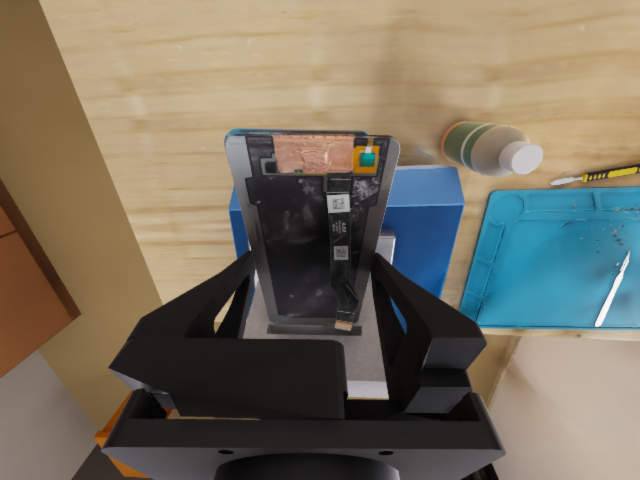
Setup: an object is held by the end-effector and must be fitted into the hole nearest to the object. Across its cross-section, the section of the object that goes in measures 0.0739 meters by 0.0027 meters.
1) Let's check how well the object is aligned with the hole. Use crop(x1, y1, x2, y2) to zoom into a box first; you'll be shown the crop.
crop(180, 70, 540, 430)
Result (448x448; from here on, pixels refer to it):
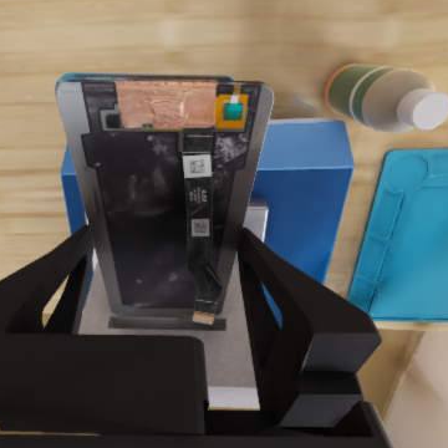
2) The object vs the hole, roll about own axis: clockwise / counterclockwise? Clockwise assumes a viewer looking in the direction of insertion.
Counterclockwise
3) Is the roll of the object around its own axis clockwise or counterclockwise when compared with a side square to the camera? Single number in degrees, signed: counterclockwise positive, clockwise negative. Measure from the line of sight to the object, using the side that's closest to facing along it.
-1
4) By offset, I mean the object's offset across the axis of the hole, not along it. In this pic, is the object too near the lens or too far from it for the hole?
Too far
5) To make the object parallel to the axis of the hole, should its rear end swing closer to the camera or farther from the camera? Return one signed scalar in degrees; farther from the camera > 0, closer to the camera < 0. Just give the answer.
1
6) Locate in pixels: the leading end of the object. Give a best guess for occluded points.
(166, 313)
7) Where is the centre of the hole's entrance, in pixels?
(166, 323)
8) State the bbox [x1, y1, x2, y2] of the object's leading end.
[114, 311, 217, 316]
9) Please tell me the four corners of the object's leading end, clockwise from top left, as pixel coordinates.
(115, 311), (216, 312), (217, 316), (114, 314)
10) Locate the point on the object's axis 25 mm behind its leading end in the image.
(166, 294)
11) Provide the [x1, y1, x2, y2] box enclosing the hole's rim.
[107, 316, 226, 331]
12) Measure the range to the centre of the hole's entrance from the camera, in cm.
22.8 cm
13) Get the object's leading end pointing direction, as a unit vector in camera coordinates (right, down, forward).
[-0.02, 0.71, 0.70]
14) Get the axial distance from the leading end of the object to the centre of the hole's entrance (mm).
4.7
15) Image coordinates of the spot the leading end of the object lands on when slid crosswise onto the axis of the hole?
(166, 320)
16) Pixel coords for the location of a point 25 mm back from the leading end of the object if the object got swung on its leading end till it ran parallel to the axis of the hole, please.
(163, 294)
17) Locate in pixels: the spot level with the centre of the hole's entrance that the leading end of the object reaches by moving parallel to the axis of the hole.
(166, 317)
